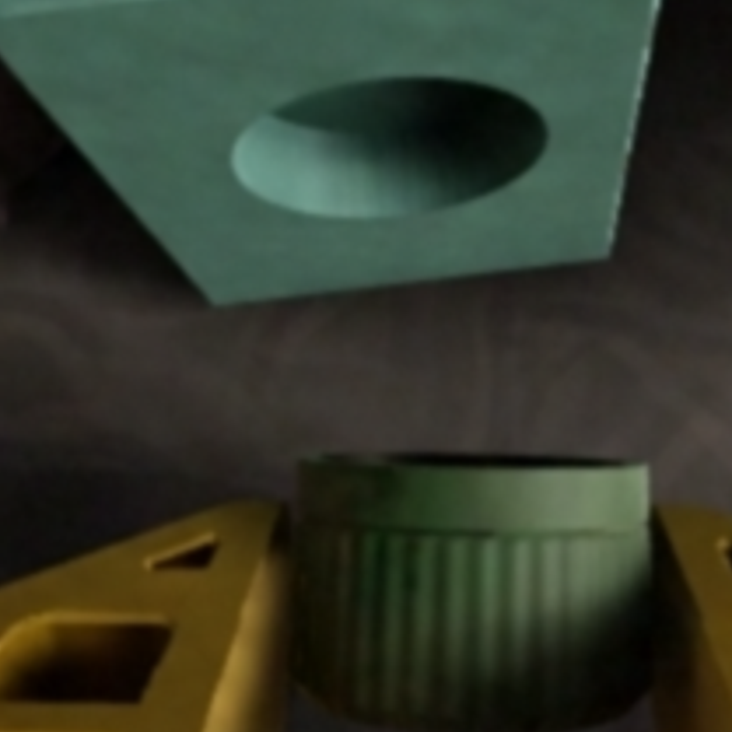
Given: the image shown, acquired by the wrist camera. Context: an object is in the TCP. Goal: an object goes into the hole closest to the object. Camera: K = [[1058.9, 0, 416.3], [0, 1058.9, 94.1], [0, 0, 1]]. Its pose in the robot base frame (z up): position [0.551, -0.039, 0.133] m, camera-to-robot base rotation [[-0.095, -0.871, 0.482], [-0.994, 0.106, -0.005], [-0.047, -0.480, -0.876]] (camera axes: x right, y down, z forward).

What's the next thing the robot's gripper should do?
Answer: Tilt the object's tail end 7° right and 12° toward the camera, pivoting on its leading end. Move the object 4 mm left. Then push it straight in.
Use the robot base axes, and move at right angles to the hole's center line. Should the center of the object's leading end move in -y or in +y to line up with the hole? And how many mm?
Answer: +y, 4 mm
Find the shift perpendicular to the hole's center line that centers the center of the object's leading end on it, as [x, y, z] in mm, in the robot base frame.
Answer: [0.0, 4.1, -0.2]
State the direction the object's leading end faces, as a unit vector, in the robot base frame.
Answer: [0.97, -0.12, 0.21]
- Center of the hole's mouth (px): (392, 155)
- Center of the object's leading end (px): (469, 459)
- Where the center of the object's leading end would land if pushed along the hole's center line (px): (434, 150)
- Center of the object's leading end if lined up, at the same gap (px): (421, 465)
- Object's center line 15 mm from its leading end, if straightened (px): (493, 664)
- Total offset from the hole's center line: 4 mm
